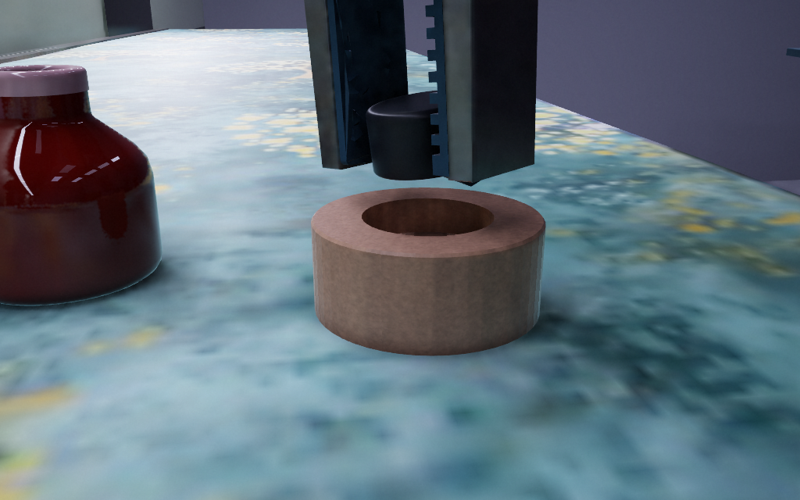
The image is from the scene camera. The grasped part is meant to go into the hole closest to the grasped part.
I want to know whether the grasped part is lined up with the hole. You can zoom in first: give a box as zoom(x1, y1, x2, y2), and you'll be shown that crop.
zoom(310, 30, 560, 280)
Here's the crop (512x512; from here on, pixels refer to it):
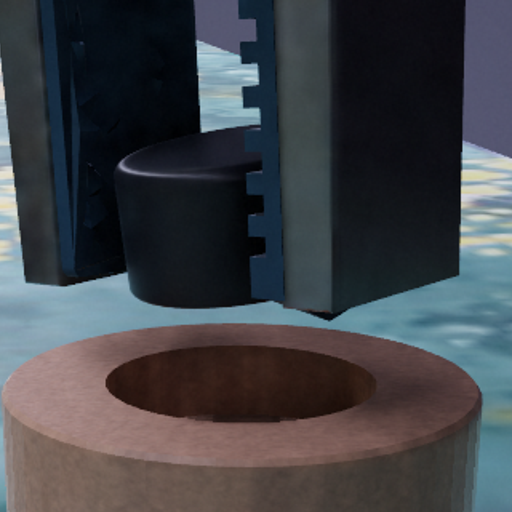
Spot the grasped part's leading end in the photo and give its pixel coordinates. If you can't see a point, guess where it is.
[246, 272]
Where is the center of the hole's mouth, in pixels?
[240, 380]
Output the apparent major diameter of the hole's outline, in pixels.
271
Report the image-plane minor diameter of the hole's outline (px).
77
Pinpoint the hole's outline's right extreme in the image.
[376, 382]
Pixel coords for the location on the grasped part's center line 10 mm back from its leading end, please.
[233, 182]
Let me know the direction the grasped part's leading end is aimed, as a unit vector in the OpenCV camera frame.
[0.15, 0.92, 0.37]
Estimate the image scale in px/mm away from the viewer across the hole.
2.6
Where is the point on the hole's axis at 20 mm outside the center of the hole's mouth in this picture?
[243, 193]
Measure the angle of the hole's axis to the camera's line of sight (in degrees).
74
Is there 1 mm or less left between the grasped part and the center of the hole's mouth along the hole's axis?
no
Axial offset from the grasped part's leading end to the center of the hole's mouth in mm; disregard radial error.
10.2 mm
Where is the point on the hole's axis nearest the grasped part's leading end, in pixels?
[241, 287]
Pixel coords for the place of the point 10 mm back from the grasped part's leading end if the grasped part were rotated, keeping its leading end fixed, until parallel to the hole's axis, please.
[247, 180]
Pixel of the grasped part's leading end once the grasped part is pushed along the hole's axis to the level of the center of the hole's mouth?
[245, 361]
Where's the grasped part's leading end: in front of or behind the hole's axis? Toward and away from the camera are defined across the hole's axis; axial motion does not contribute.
behind
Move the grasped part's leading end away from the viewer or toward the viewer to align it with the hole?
toward
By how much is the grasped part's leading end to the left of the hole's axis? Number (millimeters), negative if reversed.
-0.5
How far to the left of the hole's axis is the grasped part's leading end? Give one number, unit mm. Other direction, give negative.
-0.5
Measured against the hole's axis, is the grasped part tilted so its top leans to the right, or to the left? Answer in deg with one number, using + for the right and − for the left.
-9
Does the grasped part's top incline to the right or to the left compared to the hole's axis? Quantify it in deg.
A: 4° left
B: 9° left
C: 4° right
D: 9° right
B
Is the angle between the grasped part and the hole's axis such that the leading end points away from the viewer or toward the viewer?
away
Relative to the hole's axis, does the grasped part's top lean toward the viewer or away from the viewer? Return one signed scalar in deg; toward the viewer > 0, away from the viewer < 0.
+3
